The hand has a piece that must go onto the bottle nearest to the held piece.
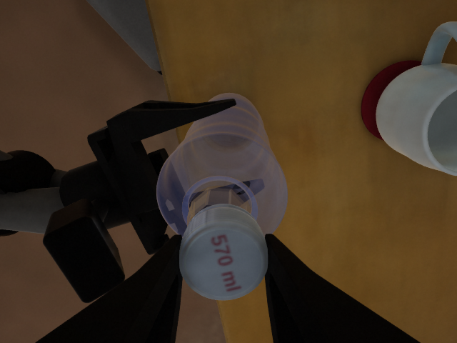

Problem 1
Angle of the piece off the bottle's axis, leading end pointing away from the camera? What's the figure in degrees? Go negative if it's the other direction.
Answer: 5

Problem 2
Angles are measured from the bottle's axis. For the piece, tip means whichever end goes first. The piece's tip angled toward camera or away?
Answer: away

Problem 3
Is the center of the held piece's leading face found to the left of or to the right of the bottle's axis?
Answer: Right

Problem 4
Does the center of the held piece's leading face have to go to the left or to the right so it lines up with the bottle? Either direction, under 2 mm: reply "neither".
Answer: Left

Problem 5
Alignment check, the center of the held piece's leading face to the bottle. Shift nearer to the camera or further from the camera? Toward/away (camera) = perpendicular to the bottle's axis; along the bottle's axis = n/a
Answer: Nearer

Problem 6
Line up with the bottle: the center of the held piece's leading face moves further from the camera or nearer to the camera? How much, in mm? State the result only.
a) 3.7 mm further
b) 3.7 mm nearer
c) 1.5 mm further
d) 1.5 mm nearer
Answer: d

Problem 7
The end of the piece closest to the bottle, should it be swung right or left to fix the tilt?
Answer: It should be swung right.

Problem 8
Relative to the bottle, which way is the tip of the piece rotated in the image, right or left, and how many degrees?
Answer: Left, 3 degrees

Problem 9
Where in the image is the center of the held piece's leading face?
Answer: [223, 238]

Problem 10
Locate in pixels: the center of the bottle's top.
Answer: [217, 229]

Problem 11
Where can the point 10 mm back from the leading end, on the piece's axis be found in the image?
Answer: [223, 251]

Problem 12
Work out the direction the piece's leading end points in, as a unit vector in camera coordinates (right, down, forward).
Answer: [-0.03, -0.27, 0.96]

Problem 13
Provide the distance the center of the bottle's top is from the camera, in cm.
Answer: 12.9 cm

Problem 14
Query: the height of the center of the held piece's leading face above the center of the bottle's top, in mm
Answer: 4.2

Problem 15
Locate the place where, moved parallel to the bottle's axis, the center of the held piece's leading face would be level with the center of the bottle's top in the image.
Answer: [223, 233]
